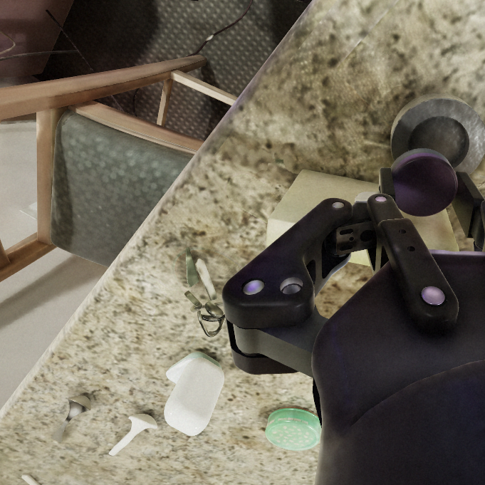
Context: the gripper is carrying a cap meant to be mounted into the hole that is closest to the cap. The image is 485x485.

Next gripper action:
Swing the cap's tail end 3.8° left, pivoting on its leading end. Shift the cap 17 mm right and 6 mm towards the camera. Then slide it straight in.
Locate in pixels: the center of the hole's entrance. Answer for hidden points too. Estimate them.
(438, 145)
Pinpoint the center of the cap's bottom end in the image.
(420, 177)
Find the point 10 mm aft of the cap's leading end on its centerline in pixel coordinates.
(422, 185)
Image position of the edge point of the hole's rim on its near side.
(430, 117)
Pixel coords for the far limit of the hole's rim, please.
(445, 171)
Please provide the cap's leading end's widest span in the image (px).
65 px
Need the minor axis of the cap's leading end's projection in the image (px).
57 px
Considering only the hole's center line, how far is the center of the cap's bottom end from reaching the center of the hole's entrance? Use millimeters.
25 mm
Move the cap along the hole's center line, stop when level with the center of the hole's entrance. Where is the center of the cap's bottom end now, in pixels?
(416, 160)
